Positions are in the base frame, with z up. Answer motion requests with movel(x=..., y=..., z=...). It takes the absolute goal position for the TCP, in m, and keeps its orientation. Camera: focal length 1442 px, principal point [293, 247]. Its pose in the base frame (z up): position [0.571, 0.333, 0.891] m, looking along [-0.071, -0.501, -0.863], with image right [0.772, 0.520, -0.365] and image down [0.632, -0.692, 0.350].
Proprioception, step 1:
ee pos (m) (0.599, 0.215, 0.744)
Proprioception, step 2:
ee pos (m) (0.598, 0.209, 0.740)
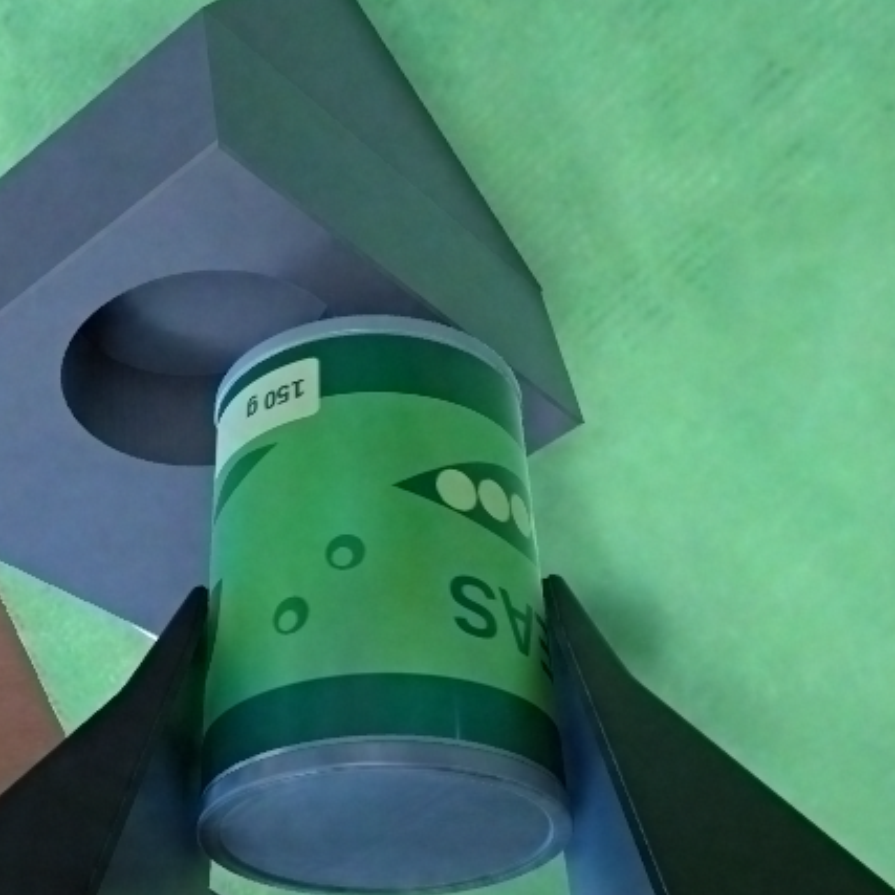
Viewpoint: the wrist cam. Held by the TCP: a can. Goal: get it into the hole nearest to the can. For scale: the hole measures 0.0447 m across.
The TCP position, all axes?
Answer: (0.598, 0.209, 0.740)

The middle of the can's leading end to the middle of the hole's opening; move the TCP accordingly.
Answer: movel(x=0.576, y=0.193, z=0.737)

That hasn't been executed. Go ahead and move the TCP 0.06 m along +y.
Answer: movel(x=0.598, y=0.269, z=0.740)

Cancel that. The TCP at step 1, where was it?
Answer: (0.599, 0.215, 0.744)
